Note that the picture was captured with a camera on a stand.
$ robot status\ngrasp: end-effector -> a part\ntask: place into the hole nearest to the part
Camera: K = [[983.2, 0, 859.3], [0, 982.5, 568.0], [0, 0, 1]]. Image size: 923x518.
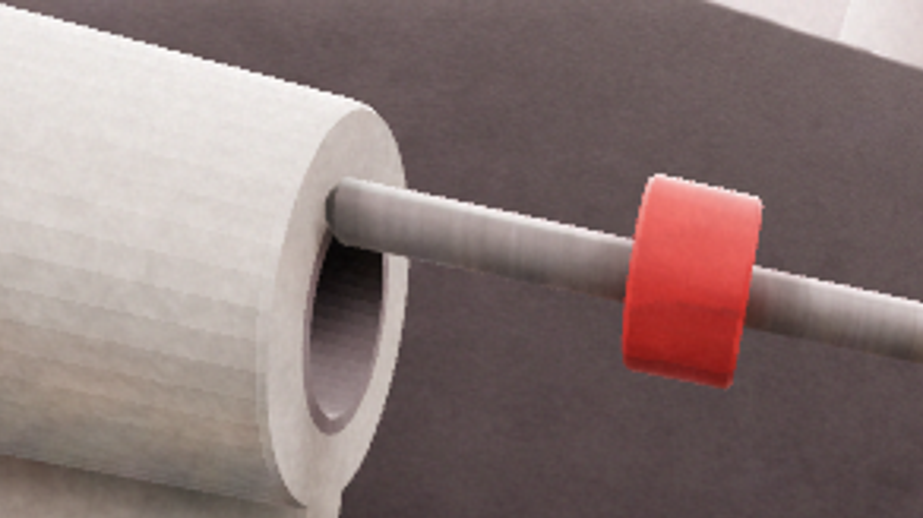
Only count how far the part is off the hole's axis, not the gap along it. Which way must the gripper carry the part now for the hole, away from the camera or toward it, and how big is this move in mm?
Away from the camera, 8 mm.
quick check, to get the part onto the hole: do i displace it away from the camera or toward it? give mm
away from the camera, 8 mm
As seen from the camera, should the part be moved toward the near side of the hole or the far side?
far
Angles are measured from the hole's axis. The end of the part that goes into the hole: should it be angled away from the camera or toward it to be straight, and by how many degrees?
Toward the camera, 2°
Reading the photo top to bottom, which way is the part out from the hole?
Toward the top
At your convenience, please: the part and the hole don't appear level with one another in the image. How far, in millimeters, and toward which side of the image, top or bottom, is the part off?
Toward the top, 7 mm
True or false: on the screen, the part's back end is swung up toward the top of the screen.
True
